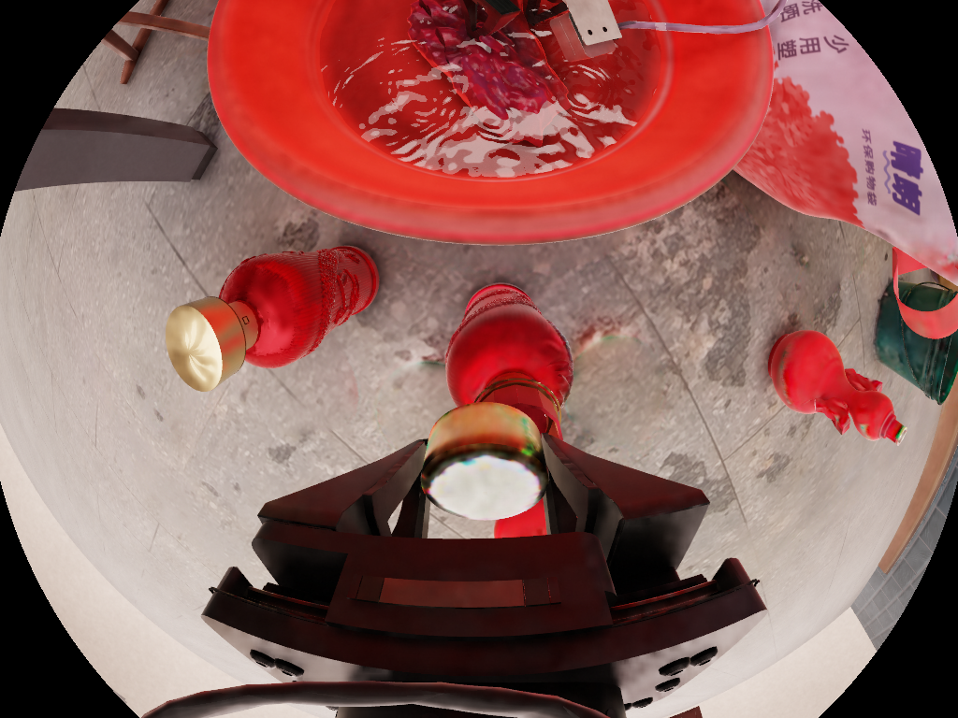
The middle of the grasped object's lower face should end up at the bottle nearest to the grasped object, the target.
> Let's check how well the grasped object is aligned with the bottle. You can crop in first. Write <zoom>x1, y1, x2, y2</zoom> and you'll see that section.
<zoom>320, 280, 630, 590</zoom>
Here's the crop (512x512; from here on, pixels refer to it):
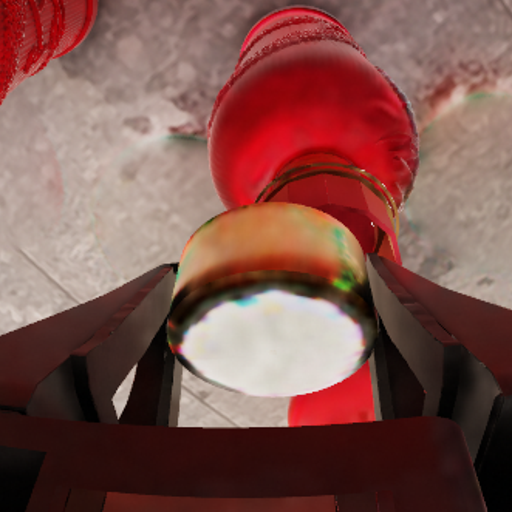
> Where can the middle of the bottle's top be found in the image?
(328, 268)
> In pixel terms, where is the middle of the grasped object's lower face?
(272, 272)
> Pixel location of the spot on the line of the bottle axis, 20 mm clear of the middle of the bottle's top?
(334, 316)
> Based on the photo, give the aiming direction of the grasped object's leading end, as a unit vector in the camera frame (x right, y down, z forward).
[0.00, -0.52, 0.85]
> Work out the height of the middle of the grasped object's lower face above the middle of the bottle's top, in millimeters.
10.7 mm
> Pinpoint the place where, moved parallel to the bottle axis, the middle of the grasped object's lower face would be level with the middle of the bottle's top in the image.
(272, 248)
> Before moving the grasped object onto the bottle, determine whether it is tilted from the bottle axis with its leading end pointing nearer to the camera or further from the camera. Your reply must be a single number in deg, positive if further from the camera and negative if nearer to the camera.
-10
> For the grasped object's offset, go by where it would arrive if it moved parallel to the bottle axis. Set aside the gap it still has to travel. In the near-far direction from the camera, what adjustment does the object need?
Move it farther from the camera.
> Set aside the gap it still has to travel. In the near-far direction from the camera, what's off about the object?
It's too near the camera.
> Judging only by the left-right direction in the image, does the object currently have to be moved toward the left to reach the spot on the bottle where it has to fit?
No
